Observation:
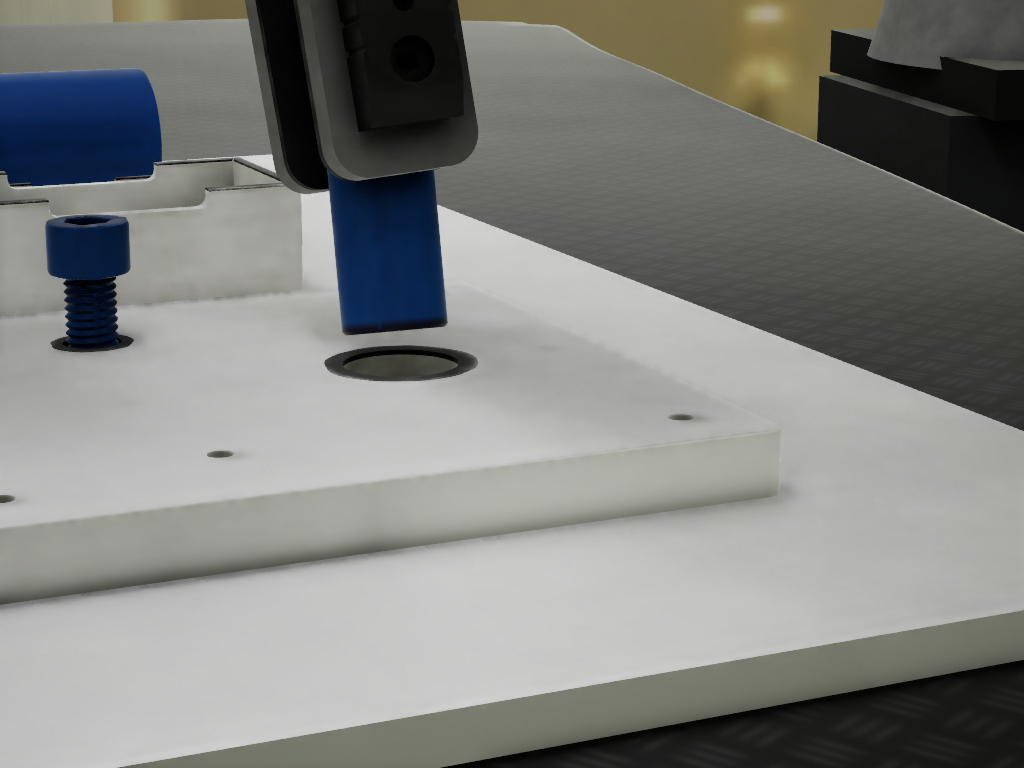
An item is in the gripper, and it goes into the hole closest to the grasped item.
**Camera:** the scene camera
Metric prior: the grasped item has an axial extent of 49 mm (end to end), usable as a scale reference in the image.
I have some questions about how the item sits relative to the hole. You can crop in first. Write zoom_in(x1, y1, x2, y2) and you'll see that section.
zoom_in(220, 60, 550, 390)
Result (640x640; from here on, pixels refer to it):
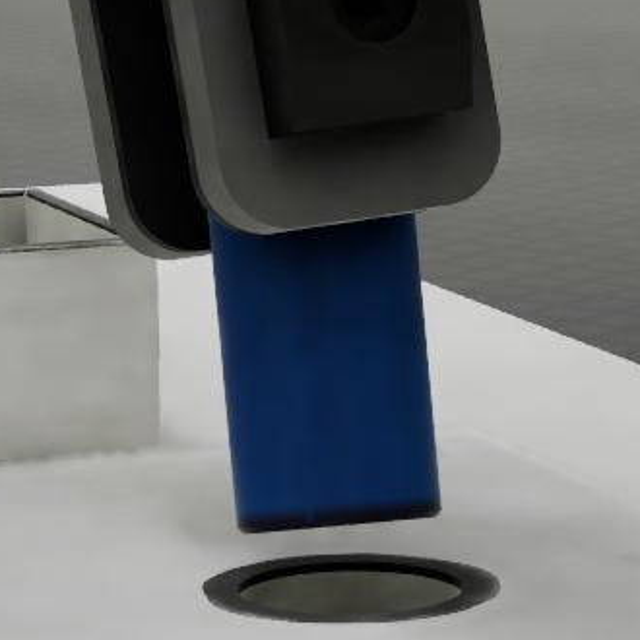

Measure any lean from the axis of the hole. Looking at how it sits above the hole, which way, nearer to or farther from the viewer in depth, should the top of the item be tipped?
Toward the viewer

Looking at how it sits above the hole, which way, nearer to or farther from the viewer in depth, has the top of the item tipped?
Away from the viewer

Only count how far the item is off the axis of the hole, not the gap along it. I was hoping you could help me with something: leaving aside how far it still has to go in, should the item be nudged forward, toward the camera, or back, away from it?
forward

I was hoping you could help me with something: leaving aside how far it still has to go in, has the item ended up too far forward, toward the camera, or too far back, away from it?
back

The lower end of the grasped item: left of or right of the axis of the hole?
left

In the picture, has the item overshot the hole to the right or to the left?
It has overshot to the left.

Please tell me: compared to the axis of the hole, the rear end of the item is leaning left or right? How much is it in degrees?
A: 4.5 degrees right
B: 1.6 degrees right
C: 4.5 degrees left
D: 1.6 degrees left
C

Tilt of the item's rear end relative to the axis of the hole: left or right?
left

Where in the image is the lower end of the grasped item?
(340, 525)

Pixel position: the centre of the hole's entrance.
(350, 587)

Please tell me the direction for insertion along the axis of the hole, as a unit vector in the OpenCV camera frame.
[0.00, 0.97, 0.24]

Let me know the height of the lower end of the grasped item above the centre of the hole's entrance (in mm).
4.4 mm

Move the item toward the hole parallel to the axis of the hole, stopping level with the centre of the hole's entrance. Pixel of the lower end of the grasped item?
(340, 581)

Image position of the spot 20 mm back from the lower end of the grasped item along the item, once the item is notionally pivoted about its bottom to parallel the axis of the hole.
(336, 264)
